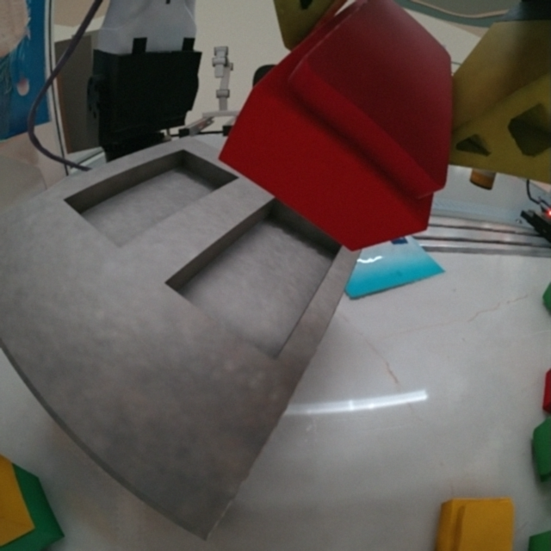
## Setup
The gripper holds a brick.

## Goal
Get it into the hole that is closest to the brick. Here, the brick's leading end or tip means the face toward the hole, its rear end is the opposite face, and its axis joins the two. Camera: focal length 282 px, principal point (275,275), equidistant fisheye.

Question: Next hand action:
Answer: Tilt the brick's rear end 17° left and 31° away from the camera, pivoting on its leading end. Twist it 14° clockwise, as seen from its rear end. Then slide it straight in.

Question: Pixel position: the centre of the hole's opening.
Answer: (275,255)

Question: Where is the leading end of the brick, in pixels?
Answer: (341,112)

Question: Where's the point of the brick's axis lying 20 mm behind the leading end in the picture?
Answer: (395,64)

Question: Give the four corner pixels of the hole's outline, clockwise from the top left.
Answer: (163,282), (275,196), (346,238), (275,360)

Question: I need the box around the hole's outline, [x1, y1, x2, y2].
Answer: [163, 196, 346, 360]

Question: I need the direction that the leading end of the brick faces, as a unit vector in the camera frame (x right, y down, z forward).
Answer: [-0.39, 0.11, 0.91]

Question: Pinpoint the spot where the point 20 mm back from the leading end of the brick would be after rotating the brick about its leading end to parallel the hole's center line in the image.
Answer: (373,43)

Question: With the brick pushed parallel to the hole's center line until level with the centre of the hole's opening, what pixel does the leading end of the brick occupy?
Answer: (276,255)
